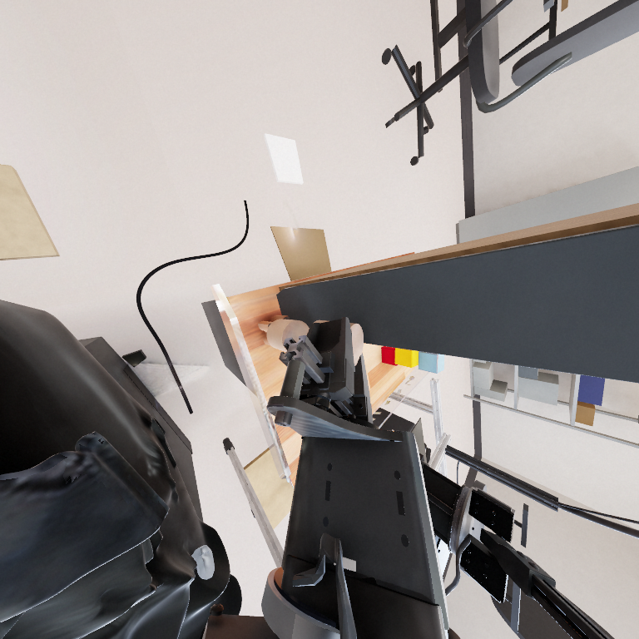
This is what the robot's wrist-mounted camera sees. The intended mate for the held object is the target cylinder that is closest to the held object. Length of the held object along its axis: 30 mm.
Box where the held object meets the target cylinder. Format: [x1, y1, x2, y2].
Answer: [260, 280, 370, 390]
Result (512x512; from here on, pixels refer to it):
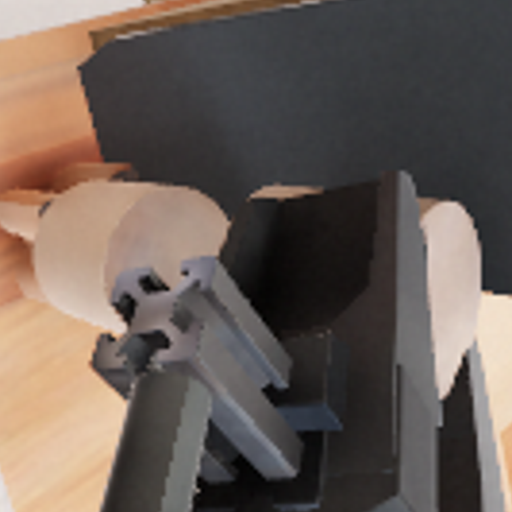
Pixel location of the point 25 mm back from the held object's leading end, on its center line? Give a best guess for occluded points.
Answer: [410, 297]
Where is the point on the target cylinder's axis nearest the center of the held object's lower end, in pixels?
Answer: [267, 285]
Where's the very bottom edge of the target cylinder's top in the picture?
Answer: [157, 345]
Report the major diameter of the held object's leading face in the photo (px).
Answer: 181 px
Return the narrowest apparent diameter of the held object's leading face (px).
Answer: 103 px
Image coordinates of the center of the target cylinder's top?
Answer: [174, 265]
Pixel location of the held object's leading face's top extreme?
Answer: [285, 187]
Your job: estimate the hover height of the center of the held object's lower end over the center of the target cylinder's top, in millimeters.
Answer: 27.5 mm
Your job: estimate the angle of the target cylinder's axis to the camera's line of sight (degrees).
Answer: 33 deg
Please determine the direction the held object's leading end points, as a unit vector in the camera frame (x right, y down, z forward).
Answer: [-0.81, -0.07, 0.58]
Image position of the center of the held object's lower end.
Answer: [270, 274]
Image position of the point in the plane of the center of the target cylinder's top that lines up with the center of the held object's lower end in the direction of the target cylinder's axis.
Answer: [177, 256]
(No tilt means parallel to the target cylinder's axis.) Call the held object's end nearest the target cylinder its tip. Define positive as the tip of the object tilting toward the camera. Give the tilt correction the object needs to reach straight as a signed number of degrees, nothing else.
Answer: -15
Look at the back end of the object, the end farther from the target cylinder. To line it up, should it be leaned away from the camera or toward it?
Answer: Toward it
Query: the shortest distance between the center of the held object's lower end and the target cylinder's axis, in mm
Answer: 1.8 mm
